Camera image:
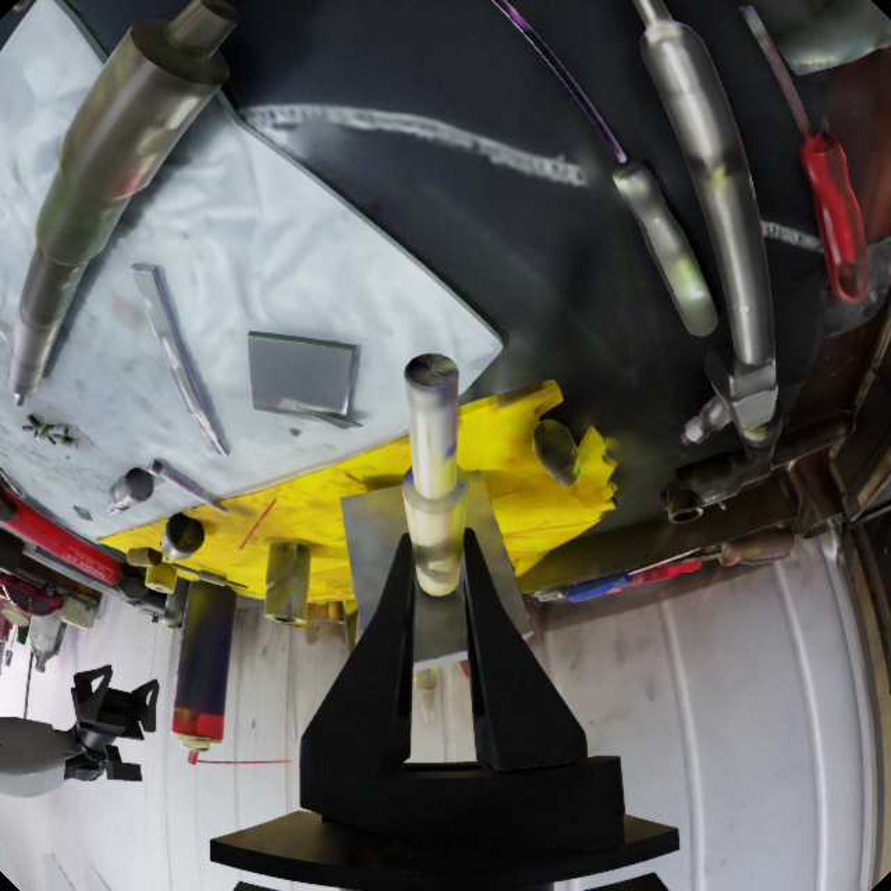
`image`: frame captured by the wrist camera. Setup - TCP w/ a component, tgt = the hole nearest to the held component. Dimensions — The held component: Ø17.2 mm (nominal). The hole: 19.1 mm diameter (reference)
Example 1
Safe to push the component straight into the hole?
Yes. It's lined up and straight, so slide it straight in.
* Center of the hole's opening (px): (439, 580)
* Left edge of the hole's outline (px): (416, 580)
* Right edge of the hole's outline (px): (461, 580)
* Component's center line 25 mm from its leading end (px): (438, 555)
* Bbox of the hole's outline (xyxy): [417, 559, 461, 601]
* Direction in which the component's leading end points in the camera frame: [0.00, 0.58, 0.81]
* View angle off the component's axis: 17.9°
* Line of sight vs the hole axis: 16.7°
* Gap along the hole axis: 0.63 cm
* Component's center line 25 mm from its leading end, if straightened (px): (438, 556)
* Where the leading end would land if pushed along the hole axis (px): (438, 581)
